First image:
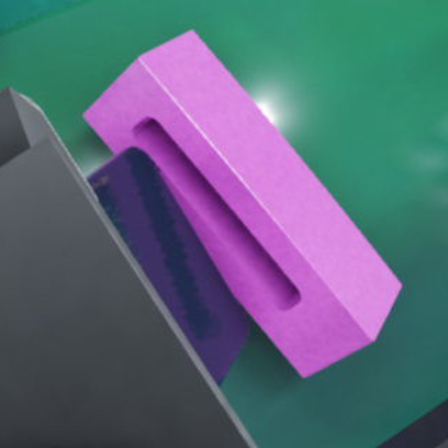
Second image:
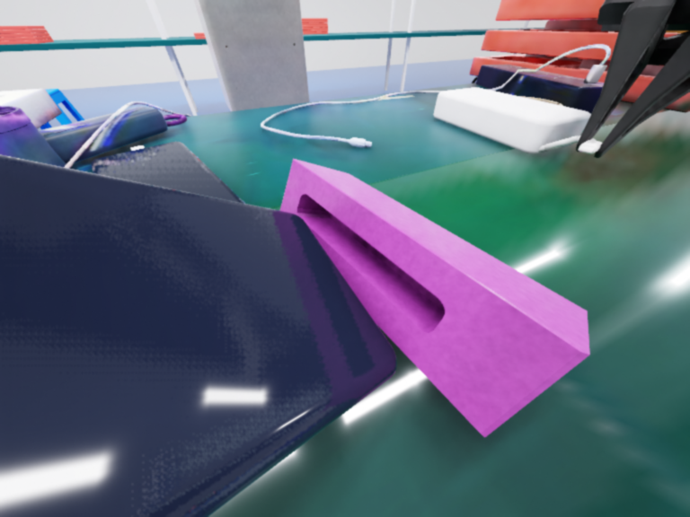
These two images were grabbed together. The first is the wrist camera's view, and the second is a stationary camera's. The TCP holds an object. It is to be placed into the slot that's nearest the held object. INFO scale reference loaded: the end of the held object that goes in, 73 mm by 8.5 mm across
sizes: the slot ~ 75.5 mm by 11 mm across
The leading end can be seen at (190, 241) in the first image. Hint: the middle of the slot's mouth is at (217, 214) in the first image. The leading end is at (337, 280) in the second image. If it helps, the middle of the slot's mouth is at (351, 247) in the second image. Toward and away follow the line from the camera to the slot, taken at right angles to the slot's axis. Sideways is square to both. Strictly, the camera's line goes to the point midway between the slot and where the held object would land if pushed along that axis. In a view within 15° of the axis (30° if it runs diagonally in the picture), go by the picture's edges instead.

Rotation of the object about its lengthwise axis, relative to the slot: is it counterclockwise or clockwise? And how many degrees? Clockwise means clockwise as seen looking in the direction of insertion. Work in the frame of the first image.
11.7° clockwise
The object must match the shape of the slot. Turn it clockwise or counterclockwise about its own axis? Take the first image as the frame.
Counterclockwise
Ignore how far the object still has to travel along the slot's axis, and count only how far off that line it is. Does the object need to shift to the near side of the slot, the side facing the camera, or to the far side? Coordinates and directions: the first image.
near
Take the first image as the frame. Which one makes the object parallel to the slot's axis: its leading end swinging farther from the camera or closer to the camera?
Closer
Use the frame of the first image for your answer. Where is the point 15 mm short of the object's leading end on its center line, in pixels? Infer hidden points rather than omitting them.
(173, 260)
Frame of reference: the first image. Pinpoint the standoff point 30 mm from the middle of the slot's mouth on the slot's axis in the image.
(172, 258)
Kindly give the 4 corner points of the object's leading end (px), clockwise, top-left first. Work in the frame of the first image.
(126, 156), (146, 145), (252, 323), (232, 330)
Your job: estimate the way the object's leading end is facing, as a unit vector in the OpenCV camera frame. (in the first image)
[0.35, -0.44, 0.83]
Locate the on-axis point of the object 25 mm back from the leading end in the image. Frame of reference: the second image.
(281, 285)
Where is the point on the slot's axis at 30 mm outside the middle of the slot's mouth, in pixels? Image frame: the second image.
(273, 251)
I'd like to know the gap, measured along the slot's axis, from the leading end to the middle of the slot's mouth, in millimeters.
1
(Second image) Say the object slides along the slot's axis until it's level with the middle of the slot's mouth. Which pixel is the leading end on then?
(339, 280)
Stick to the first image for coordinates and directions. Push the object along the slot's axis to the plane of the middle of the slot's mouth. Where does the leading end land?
(192, 239)
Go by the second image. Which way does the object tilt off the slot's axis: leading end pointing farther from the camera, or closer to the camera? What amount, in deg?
5.7° farther
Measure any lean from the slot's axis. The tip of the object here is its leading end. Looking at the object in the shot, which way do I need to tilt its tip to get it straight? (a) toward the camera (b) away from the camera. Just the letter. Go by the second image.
a
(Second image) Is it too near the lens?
No
